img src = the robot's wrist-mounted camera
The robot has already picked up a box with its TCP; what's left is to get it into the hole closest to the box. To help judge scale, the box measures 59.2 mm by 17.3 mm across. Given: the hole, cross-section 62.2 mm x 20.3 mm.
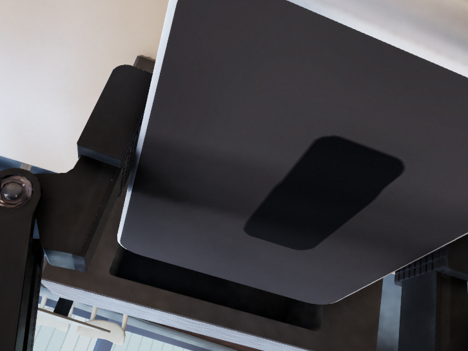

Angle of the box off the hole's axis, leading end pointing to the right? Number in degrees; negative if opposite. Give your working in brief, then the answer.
Leading end at [231, 250]
50 mm back along its center line: [305, 162]
If it were straight, that would be at [292, 194]
The difference has a component of 15.8 px to the right
At about 5.15 px/mm, that's 15.8 / 5.15 = 3.1 mm
Its rear end leans asin(3.1 / 50) = 4° that way, so its leading end points to the left
=> -4
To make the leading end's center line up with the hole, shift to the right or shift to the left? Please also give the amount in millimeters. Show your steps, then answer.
Leading end at [231, 250], hole at [227, 268]
Gap along the axis ≈ 9.1 mm
Pushed straight in, it lands at [225, 256]
Its miss has a component of 2.7 px to the left
Scale that way ≈ 3.38 px/mm
Offset = 2.7 / 3.38 = 0.8 mm
=> 0.8 mm right
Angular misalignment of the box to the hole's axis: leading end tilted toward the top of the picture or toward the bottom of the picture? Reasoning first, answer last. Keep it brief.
Leading end at [231, 250]
50 mm back along its center line: [305, 162]
If it were straight, that would be at [292, 194]
The difference has a component of 34.4 px toward the top of the picture
At about 5.11 px/mm, that's 34.4 / 5.11 = 6.7 mm
Its rear end leans asin(6.7 / 50) = 8° that way, so its leading end points toward the bottom of the picture
=> Down
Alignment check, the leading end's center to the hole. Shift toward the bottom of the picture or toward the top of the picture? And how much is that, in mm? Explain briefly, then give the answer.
Leading end at [231, 250], hole at [227, 268]
Gap along the axis ≈ 9.1 mm
Pushed straight in, it lands at [225, 256]
Its miss has a component of 12.3 px toward the top of the picture
Scale that way ≈ 3.49 px/mm
Offset = 12.3 / 3.49 = 3.5 mm
=> 3.5 mm down
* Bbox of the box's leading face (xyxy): [123, 193, 323, 306]
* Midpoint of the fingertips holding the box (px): [293, 163]
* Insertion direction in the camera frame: [-0.29, 0.40, 0.87]
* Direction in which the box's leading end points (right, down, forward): [-0.35, 0.51, 0.79]
